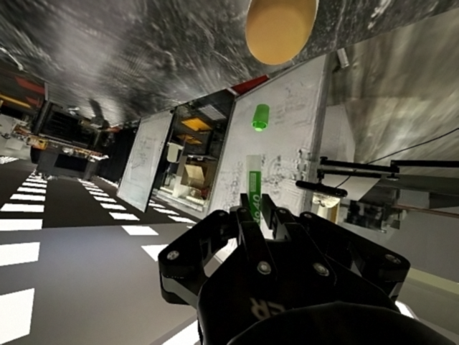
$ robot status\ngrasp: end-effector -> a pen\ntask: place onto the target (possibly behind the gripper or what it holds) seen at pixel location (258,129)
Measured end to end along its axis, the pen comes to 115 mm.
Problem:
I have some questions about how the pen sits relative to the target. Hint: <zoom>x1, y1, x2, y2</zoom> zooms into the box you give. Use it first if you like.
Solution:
<zoom>190, 90, 290, 190</zoom>
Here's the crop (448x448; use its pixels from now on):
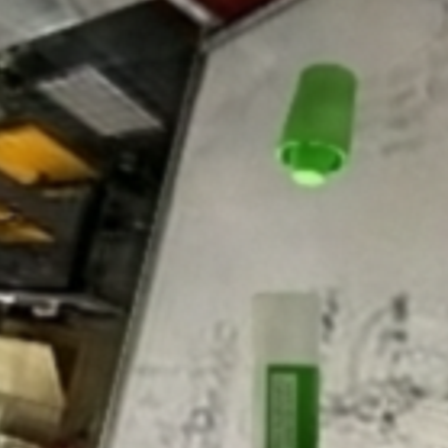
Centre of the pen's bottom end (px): [286, 296]
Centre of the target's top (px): [308, 178]
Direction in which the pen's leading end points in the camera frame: [0.02, -1.00, 0.06]
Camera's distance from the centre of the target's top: 18.3 cm
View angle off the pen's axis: 80 deg
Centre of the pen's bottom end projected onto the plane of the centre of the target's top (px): [310, 182]

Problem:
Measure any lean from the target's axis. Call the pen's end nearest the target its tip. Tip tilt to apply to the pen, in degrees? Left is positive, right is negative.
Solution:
-11°

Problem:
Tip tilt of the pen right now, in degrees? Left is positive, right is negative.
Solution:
+11°

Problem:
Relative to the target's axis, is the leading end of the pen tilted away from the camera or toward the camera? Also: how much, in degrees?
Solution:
Toward, 5 deg

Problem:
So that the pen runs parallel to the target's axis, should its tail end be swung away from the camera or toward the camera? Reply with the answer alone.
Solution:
Toward
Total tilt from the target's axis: 12 deg
